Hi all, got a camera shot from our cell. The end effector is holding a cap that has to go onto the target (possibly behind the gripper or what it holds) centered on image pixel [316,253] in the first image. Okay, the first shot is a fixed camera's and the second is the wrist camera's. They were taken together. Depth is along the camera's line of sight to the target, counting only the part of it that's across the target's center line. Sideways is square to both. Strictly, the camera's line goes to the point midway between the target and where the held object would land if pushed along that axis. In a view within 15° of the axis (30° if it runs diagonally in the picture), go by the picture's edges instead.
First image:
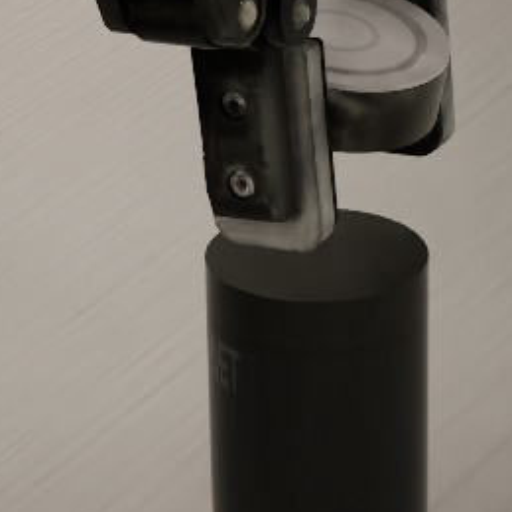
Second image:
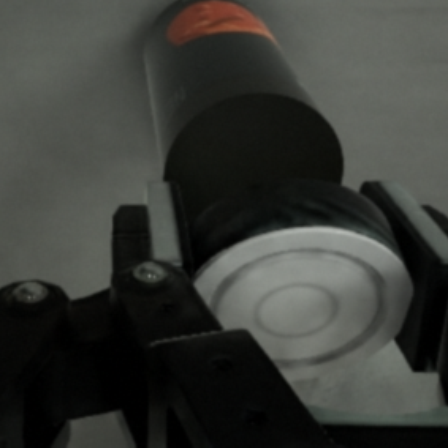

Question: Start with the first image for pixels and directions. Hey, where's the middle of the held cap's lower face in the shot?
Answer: (324, 94)

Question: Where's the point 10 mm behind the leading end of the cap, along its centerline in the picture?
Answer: (334, 44)

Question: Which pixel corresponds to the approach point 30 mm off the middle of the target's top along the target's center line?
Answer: (315, 98)

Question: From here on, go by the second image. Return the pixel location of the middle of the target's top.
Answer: (253, 175)

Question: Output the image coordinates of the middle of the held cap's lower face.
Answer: (282, 259)

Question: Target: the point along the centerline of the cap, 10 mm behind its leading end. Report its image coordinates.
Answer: (292, 299)

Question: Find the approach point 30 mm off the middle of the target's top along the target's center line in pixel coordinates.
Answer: (280, 249)

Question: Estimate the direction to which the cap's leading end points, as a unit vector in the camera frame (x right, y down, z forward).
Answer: [0.02, -0.61, 0.79]

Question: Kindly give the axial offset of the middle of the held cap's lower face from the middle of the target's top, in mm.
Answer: 31

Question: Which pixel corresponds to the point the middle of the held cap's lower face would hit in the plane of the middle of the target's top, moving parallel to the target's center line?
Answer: (253, 182)

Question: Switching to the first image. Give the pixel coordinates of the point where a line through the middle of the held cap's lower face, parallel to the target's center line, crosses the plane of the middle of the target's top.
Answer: (325, 254)

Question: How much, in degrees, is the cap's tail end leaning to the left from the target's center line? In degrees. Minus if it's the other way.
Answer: -11

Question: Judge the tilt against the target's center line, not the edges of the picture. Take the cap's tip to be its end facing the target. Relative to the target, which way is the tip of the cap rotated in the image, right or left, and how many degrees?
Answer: Left, 11 degrees

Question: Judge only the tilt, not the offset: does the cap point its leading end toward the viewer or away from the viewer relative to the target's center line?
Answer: Away

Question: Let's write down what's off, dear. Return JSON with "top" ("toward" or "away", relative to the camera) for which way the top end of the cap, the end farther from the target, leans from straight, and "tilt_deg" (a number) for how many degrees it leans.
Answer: {"top": "toward", "tilt_deg": 6}

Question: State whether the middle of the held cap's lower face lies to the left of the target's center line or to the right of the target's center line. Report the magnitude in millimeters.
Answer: 2 mm right

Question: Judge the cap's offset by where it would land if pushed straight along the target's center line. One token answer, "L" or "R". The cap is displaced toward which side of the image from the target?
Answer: R

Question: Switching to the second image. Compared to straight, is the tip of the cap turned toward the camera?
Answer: Yes
